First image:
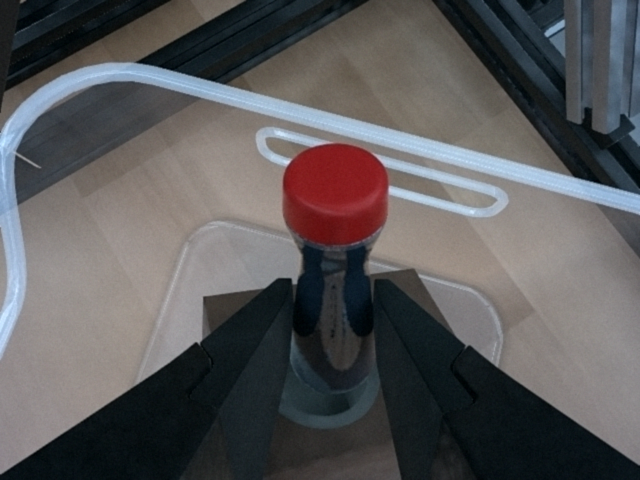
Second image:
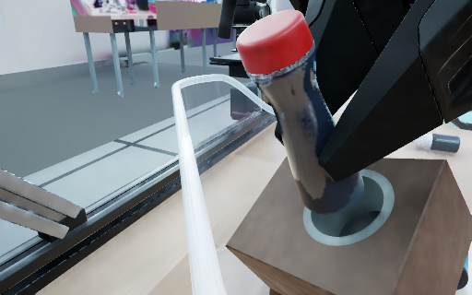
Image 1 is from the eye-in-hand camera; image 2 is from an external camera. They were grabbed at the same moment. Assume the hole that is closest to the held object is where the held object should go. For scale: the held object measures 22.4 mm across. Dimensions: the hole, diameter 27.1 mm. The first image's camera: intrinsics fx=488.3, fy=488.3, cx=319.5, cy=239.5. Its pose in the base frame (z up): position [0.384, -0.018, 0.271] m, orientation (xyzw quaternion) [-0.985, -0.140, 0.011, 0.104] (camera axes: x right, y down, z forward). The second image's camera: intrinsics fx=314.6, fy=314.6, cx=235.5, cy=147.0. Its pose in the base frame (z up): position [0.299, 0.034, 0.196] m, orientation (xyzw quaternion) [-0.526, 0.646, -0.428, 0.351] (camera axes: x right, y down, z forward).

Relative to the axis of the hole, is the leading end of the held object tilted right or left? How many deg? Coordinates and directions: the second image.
Left, 10°
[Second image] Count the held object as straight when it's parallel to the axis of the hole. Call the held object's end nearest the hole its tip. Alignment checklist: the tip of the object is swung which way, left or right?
left
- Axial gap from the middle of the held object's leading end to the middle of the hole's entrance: 0.007 m
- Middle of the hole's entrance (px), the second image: [344, 204]
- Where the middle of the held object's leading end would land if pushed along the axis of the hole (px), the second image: [340, 202]
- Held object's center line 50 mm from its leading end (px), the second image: [284, 71]
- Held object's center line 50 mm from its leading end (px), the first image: [334, 225]
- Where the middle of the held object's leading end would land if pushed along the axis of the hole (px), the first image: [327, 369]
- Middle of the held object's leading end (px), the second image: [331, 190]
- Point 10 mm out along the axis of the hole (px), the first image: [325, 347]
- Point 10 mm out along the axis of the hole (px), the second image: [332, 186]
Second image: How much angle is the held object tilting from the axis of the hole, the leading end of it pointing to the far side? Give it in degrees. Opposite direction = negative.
8
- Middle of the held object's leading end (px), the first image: [332, 354]
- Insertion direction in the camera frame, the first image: [-0.17, 0.73, 0.66]
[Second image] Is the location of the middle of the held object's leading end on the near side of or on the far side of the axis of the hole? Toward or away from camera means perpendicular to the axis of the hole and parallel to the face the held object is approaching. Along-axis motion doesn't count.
Far side
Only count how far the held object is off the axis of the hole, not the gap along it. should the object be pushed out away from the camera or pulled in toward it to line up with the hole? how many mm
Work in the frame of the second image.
pulled in toward the camera, 2 mm
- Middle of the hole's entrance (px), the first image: [319, 368]
